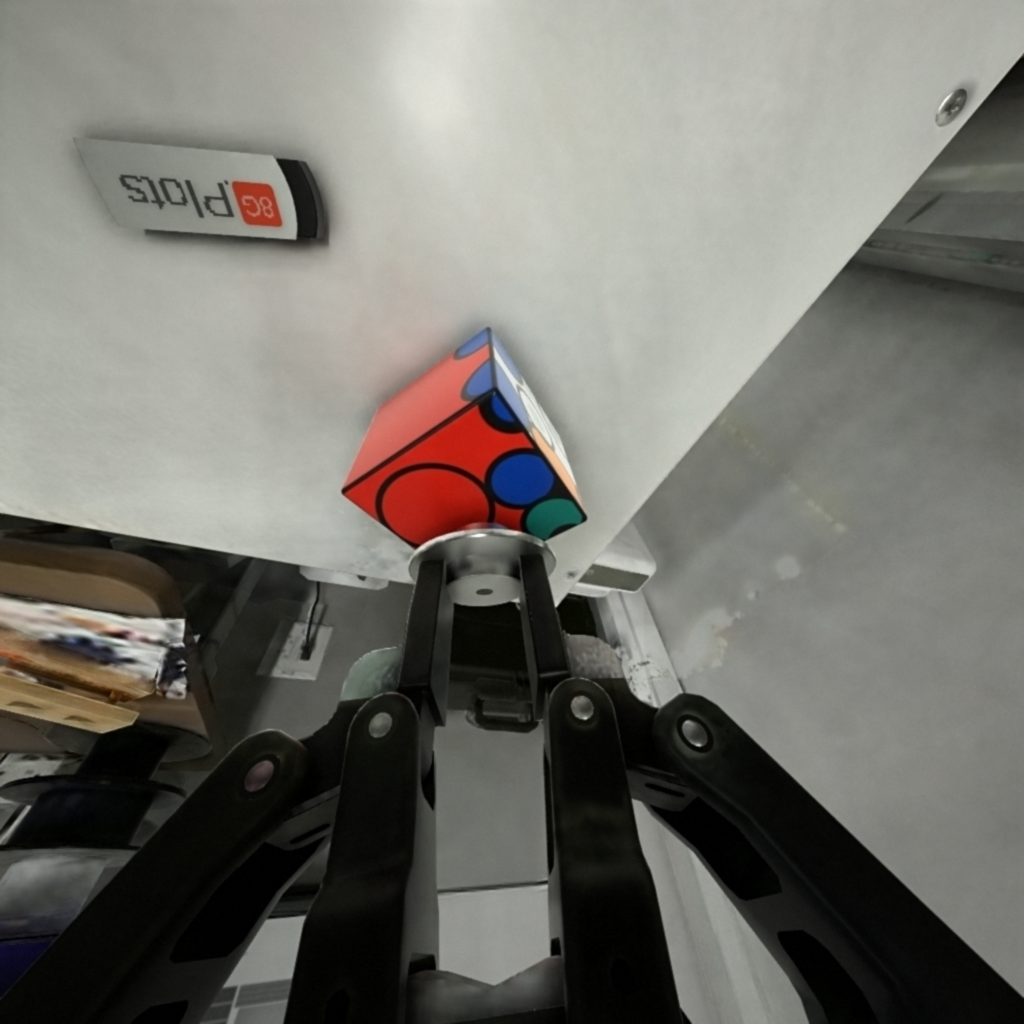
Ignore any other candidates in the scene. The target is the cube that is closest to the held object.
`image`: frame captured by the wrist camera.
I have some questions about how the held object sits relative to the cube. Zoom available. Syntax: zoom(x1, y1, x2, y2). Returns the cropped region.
zoom(260, 260, 690, 690)
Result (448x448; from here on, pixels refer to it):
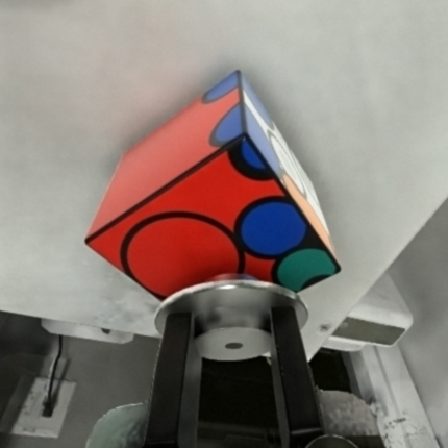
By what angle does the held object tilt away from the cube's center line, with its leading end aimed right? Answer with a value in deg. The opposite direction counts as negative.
-1
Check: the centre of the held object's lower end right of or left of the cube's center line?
right
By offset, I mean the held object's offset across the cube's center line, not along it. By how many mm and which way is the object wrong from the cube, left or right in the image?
3 mm right
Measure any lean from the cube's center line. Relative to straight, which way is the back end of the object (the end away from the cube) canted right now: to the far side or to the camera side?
Far side
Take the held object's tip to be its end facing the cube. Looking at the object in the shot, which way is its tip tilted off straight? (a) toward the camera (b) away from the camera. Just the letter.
a
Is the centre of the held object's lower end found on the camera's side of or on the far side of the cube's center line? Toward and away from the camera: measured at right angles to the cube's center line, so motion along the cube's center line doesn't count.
far side
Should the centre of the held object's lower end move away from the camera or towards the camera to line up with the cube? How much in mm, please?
towards, 8 mm
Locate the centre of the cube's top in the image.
(221, 259)
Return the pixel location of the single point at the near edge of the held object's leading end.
(232, 272)
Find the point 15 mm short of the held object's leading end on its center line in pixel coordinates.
(233, 335)
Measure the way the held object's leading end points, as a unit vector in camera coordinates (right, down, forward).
[-0.08, -0.83, 0.56]
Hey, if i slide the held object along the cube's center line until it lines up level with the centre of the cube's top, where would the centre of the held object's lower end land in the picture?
(231, 278)
